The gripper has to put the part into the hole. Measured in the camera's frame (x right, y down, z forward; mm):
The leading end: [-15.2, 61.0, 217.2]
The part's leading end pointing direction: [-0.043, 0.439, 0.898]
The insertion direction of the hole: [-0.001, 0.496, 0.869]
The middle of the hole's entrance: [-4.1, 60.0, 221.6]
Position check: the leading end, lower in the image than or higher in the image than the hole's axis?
Lower
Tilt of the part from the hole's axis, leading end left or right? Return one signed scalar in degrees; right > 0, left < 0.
-2
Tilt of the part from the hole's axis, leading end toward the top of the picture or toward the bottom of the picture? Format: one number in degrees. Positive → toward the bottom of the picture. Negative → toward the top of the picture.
-4
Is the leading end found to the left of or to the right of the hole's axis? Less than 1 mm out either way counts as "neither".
Left
